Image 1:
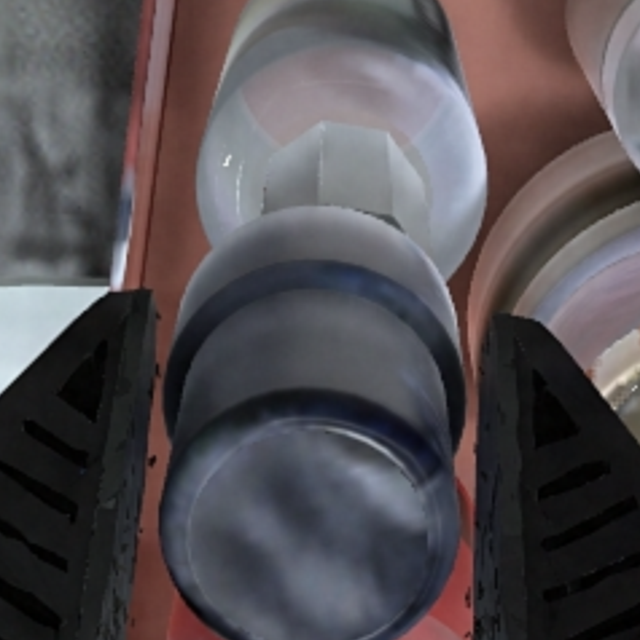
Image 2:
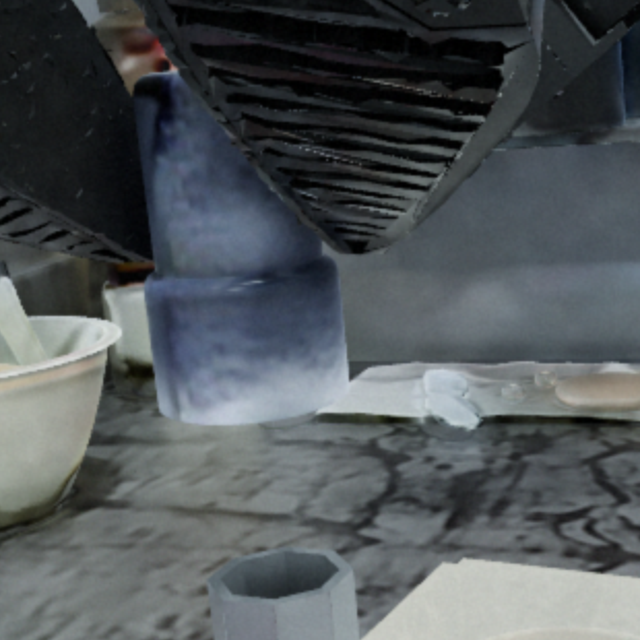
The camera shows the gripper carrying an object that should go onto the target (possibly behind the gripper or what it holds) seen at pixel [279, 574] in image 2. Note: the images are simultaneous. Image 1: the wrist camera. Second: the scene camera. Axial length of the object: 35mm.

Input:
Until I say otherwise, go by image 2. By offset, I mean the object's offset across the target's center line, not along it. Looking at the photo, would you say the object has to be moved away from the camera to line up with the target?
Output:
No
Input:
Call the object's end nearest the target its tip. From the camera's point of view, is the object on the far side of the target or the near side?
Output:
The far side
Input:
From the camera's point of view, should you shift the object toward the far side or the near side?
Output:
The near side
